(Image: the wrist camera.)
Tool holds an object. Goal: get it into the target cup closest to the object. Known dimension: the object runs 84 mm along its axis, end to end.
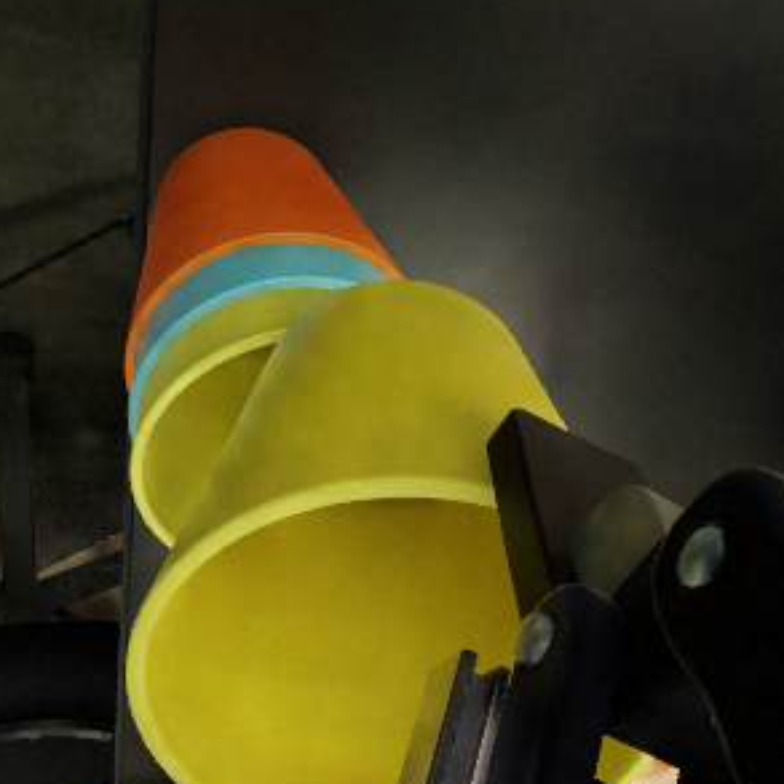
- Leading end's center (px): (396, 398)
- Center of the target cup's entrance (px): (304, 469)
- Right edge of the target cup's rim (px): (458, 425)
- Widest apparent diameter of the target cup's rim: 321 px
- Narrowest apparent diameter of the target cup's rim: 230 px
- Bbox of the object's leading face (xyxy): [265, 276, 528, 503]
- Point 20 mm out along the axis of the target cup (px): (318, 531)
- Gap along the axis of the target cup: 9.1 mm
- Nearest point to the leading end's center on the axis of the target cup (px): (310, 496)
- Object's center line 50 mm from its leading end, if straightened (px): (459, 577)
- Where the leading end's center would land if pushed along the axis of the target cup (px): (387, 372)
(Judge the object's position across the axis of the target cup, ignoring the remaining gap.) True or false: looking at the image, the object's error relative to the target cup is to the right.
True
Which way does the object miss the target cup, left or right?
right
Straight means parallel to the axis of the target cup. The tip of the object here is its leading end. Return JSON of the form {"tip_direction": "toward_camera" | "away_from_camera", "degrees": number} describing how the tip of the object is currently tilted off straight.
{"tip_direction": "away_from_camera", "degrees": 10.7}
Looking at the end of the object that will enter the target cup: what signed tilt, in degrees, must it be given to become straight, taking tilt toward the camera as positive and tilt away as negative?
10.7°
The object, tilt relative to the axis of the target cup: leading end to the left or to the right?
Right
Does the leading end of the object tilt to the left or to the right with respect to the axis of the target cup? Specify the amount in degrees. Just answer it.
Right, 10.3°
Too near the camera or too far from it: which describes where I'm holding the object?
Too near the camera.
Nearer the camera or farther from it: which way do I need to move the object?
Farther from it.
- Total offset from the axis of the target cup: 32.0 mm
